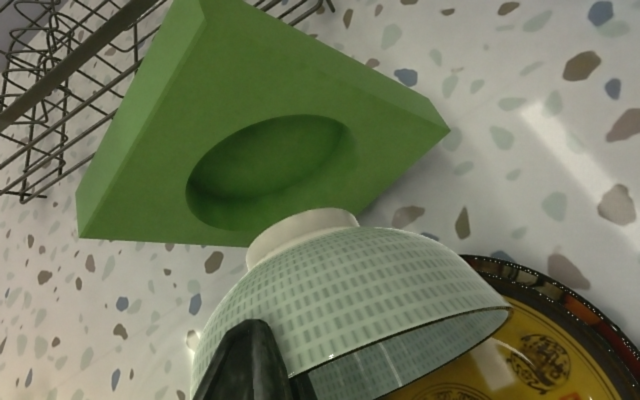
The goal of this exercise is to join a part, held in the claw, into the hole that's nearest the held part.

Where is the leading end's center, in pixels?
x=302, y=242

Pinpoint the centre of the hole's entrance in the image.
x=277, y=181

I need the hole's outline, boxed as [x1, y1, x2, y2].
[185, 114, 360, 231]

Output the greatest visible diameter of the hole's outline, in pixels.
182

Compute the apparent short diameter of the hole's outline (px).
105

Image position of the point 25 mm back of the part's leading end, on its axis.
x=324, y=297

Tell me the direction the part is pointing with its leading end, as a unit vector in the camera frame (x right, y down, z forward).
[-0.35, -0.78, 0.51]

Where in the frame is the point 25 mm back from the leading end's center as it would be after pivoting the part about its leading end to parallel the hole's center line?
x=323, y=298

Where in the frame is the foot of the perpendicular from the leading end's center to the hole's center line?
x=302, y=246

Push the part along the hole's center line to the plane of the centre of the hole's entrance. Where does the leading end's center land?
x=276, y=176

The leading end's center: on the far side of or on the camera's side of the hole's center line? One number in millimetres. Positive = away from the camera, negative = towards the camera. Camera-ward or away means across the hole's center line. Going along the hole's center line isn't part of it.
-3.4

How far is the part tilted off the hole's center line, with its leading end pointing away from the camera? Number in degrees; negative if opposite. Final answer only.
1.0

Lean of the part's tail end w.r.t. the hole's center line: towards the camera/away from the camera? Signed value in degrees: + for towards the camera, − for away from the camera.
1.0

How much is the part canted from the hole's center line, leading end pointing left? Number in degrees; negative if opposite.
0.4
